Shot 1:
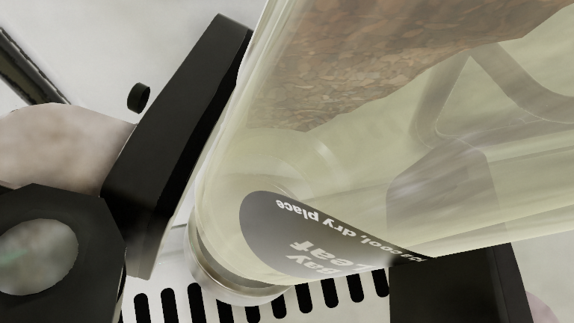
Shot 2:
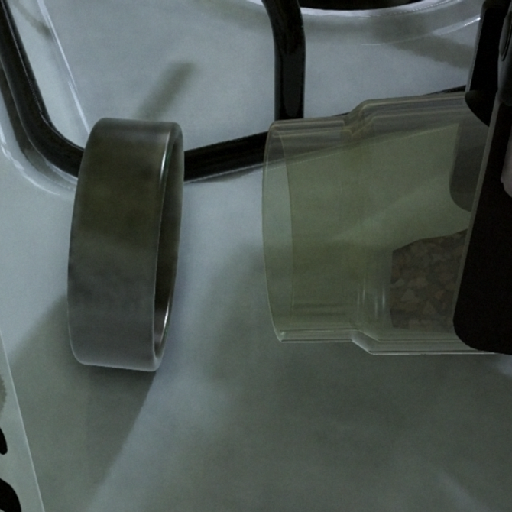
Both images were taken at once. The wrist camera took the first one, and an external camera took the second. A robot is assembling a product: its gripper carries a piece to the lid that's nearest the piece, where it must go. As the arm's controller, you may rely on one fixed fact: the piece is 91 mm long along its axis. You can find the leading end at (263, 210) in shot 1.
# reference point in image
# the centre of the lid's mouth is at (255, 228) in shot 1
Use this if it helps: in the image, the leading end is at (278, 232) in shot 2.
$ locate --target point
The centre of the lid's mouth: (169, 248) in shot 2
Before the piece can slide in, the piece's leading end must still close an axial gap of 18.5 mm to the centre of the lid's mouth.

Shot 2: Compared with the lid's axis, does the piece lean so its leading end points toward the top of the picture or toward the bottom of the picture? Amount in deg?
Down, 7°
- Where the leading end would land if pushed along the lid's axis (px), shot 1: (246, 235)
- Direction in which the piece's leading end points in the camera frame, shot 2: [-0.95, 0.03, 0.32]
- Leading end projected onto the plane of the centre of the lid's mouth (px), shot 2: (171, 223)
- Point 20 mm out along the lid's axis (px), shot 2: (285, 258)
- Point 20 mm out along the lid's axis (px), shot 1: (274, 199)
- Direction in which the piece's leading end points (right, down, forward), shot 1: [-0.38, 0.39, 0.84]
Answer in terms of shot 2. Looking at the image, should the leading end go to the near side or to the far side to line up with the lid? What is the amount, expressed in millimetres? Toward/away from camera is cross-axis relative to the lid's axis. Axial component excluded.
0 mm
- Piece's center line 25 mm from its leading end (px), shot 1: (298, 180)
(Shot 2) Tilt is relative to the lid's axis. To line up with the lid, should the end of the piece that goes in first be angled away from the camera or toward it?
toward
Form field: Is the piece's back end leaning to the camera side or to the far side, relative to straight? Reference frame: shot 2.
The back end leans 8° to the camera side.
